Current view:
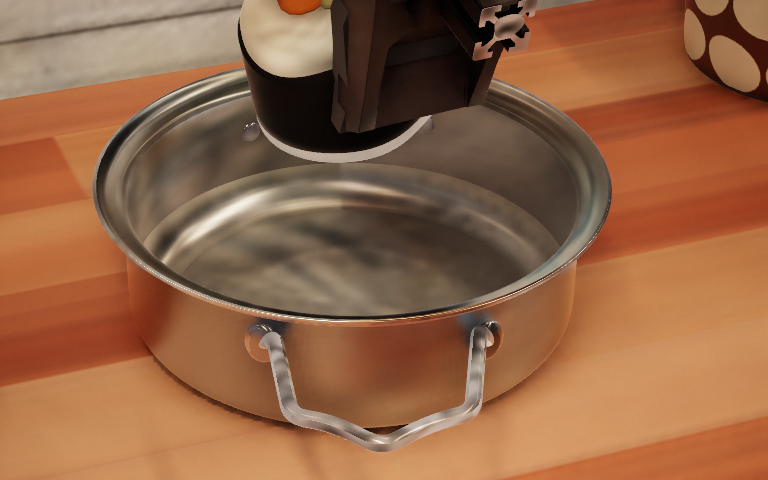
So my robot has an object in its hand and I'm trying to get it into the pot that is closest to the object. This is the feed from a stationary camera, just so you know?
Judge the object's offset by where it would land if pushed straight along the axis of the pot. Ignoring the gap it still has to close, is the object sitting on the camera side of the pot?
No

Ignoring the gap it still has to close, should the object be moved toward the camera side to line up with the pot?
Yes

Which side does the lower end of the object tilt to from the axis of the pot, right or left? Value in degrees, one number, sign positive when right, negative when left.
8

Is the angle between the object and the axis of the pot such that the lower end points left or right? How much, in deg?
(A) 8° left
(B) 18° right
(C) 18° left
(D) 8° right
D

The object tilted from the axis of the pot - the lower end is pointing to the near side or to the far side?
far side

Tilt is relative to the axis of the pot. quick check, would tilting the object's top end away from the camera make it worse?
no
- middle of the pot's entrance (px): [352, 176]
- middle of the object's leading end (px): [356, 96]
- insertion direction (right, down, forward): [-0.02, 0.84, 0.54]
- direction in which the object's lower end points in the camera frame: [0.12, 0.65, 0.75]
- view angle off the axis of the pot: 59°
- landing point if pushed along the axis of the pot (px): [355, 172]
